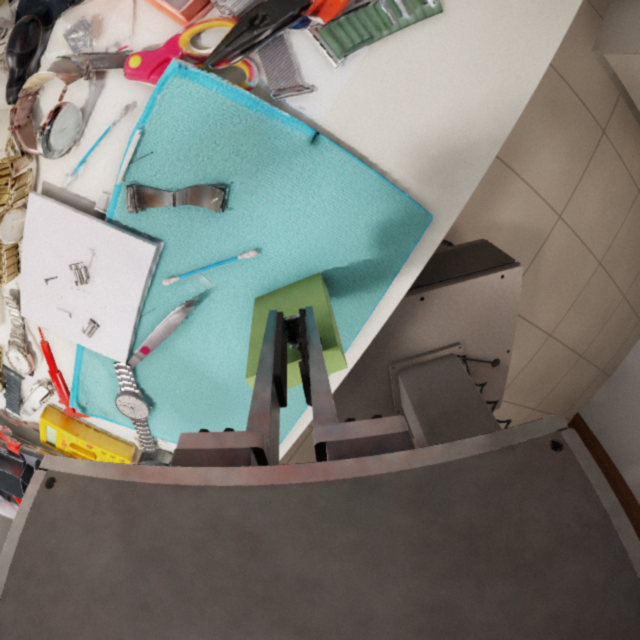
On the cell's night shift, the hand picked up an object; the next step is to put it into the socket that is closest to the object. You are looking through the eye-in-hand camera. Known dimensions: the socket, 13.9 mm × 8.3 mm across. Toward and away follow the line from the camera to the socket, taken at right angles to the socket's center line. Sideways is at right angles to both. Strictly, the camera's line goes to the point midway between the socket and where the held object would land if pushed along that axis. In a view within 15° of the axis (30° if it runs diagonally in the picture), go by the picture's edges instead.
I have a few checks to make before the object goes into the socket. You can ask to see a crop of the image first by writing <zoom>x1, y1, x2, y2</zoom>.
<zoom>230, 290, 330, 390</zoom>
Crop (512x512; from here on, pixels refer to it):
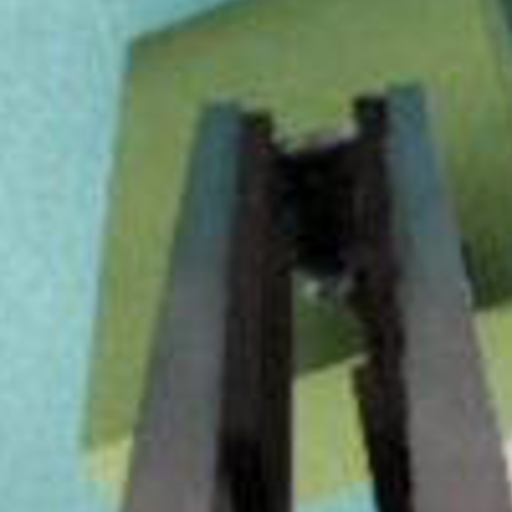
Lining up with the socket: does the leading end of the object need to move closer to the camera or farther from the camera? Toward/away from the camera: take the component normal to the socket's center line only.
closer
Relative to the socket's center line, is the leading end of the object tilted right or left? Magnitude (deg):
left, 9.7 degrees
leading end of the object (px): (343, 287)
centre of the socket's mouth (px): (405, 288)
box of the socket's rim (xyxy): [340, 241, 470, 327]
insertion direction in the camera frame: [0.36, 0.76, 0.55]
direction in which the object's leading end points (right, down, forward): [0.19, 0.81, 0.56]
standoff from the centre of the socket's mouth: 1.5 mm
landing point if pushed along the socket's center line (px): (349, 298)
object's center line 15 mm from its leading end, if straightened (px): (282, 177)
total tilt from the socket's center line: 10.0 degrees
